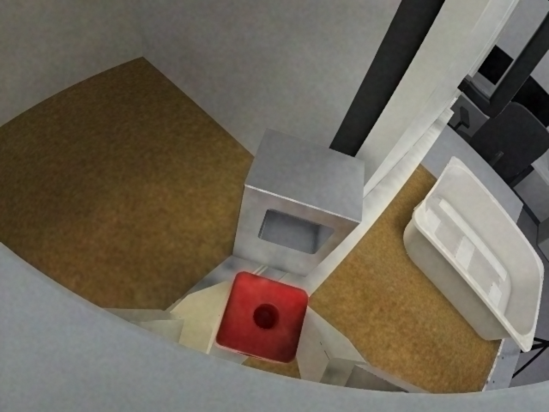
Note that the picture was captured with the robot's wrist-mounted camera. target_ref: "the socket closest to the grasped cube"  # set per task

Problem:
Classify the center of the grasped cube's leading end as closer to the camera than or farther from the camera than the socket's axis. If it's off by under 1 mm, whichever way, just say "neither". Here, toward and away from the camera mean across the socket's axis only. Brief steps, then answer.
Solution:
Leading end at (267, 288), socket at (293, 234)
Gap along the axis ≈ 31.5 mm
Pushed straight in, it lands at (281, 234)
Its miss has a component of 3.2 px farther from the camera
Scale that way ≈ 0.87 px/mm
Offset = 3.2 / 0.87 = 3.7 mm
So: farther
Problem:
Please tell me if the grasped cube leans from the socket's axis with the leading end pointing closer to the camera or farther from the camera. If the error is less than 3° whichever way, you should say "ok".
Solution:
ok
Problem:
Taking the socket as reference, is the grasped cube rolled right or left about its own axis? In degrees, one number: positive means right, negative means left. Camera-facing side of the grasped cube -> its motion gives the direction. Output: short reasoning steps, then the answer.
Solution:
Across its leading end, its midline runs from (235, 278) to (299, 298)
Matched to the socket, that would run from (235, 278) to (299, 297)
So it's rolled about 2° right
So: 2
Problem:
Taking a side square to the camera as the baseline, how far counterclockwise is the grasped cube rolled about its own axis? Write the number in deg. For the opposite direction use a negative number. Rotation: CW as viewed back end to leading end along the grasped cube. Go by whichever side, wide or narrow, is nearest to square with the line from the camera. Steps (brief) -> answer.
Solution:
Across its leading end, its midline runs from (235, 278) to (299, 298)
Square to the camera, that would run from (235, 279) to (300, 296)
So it's rolled about 8° clockwise
So: -8
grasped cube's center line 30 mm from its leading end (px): (251, 346)
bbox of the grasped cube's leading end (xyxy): [232, 267, 311, 304]
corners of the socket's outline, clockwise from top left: (267, 207), (336, 229), (313, 255), (257, 237)
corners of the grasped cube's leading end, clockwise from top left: (239, 267), (311, 290), (289, 304), (232, 286)
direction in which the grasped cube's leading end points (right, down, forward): [0.24, -0.80, 0.55]
